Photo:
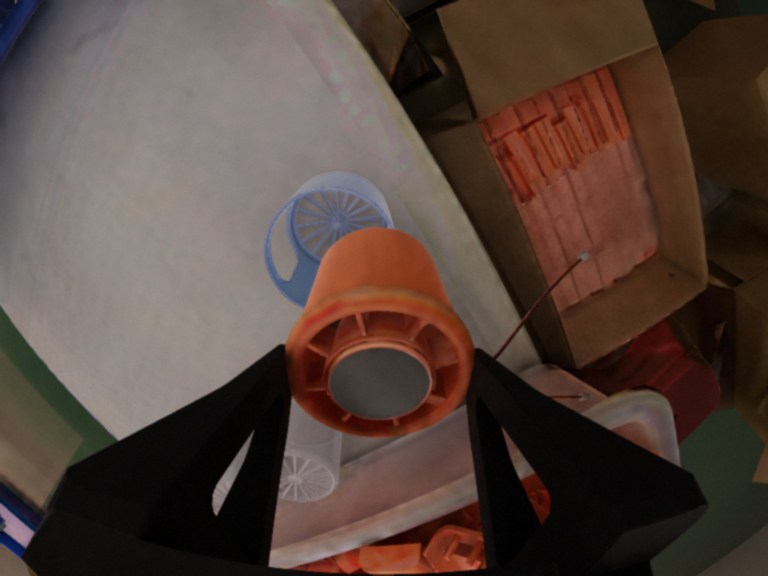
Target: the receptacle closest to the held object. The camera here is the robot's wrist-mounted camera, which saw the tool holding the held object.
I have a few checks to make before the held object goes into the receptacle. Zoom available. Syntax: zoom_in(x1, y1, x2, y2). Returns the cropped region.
zoom_in(180, 180, 520, 520)
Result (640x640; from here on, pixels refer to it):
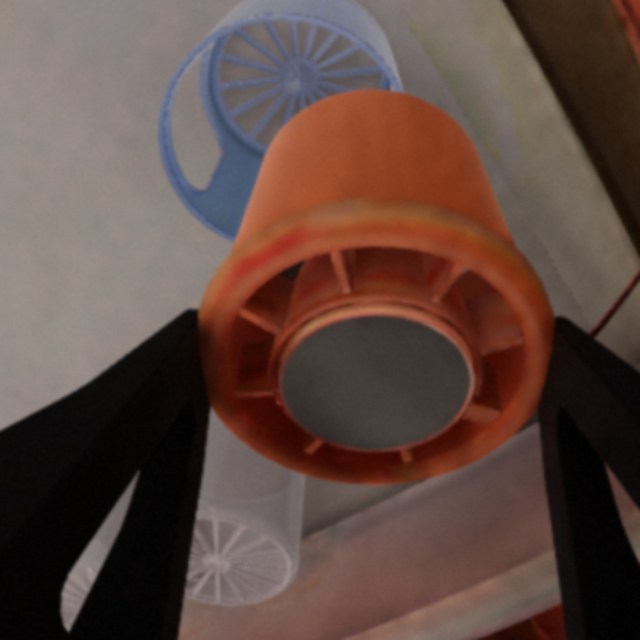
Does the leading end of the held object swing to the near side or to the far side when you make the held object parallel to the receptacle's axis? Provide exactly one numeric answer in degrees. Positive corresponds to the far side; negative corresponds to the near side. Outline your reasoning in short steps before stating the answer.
If it were straight, the held object would be seen about 24° from end-on
It's seen about 30° from end-on
Its back end leans 30 - 24 = 6° to the far side, so its leading end points to the near side
So: +6
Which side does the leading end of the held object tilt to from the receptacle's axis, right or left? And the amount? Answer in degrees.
right, 1 deg
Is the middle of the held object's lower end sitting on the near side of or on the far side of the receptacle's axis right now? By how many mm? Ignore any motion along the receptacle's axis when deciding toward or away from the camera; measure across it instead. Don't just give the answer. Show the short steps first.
Leading end at x=372, y=194, receptacle at x=283, y=141
Gap along the axis ≈ 4.4 mm
Pushed straight in, it lands at x=371, y=186
Its miss has a component of 38.7 px to the far side
Scale that way ≈ 4.23 px/mm
Offset = 38.7 / 4.23 = 9.1 mm
So: far side, 9.1 mm
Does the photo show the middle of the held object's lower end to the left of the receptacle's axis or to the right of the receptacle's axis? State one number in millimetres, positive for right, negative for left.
+20.0
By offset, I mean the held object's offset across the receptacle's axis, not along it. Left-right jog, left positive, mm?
20.0 mm
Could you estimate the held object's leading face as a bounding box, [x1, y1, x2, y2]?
[259, 88, 485, 285]
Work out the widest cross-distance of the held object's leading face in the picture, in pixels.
226 px
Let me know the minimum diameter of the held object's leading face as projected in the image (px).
196 px
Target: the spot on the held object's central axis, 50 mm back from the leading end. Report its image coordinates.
x=375, y=349
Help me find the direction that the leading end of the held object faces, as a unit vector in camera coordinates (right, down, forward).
[-0.02, -0.51, 0.86]
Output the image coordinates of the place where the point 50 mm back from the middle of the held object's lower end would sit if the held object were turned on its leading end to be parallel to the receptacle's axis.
x=381, y=325
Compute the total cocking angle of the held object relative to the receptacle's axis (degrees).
6 deg
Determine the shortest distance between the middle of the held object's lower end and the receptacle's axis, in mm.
22.0 mm
